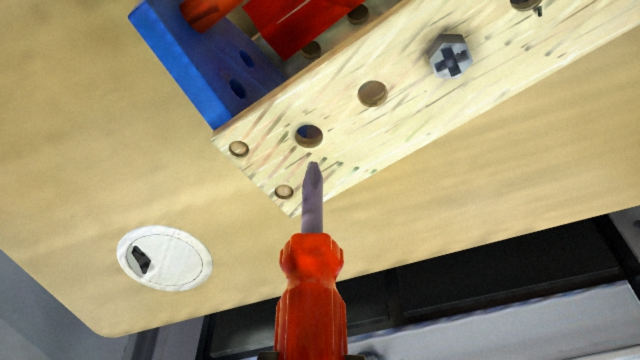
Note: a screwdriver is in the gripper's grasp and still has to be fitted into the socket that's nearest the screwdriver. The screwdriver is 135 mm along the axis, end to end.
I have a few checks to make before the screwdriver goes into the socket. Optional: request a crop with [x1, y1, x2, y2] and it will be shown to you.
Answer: [250, 80, 380, 210]
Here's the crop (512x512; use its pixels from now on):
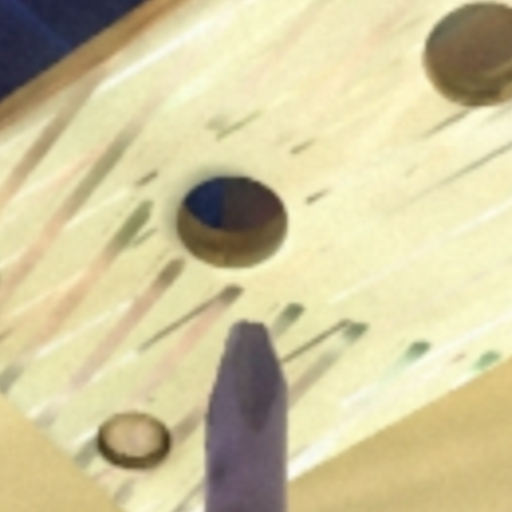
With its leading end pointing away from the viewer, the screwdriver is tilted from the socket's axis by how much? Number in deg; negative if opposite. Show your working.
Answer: Leading end at (248, 331)
20 mm back along its center line: (246, 441)
If it were straight, that would be at (245, 433)
The difference has a component of 7.9 px away from the viewer
At about 6.62 px/mm, that's 7.9 / 6.62 = 1.2 mm
Its back end leans asin(1.2 / 20) = 3° that way, so its leading end points toward the viewer
Answer: -3
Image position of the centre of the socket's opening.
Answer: (232, 223)
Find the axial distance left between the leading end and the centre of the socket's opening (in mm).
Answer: 23.8 mm
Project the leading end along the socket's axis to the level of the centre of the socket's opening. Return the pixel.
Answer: (251, 224)
